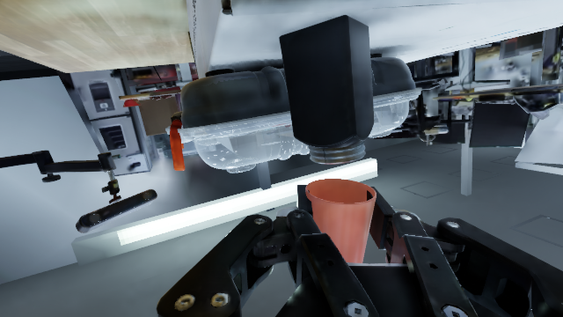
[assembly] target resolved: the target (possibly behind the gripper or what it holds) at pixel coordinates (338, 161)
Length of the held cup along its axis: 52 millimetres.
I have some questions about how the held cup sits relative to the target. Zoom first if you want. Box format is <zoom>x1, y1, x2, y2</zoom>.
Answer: <zoom>260, 120, 410, 270</zoom>
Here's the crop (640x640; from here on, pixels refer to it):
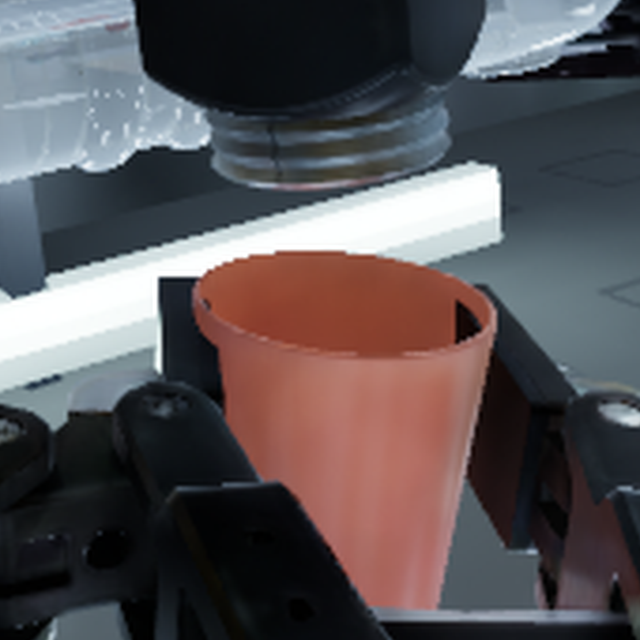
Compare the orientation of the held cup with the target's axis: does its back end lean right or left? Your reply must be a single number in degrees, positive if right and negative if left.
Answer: -8
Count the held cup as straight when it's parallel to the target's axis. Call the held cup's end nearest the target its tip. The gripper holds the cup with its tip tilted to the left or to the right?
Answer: The tip is tilted to the right.
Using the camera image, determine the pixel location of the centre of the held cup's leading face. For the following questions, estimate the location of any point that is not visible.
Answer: [341, 293]
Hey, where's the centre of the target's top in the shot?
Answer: [333, 175]
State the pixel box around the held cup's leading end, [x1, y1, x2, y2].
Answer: [193, 248, 497, 352]
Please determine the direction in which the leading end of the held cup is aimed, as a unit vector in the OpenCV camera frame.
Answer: [0.00, -0.97, -0.23]
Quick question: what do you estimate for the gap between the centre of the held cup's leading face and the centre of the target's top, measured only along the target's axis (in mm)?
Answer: 17 mm
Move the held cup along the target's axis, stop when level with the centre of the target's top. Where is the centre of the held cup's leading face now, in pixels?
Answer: [329, 174]
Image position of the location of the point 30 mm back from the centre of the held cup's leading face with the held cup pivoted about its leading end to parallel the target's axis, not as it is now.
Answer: [360, 489]
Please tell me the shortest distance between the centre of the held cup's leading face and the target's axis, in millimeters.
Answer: 1 mm
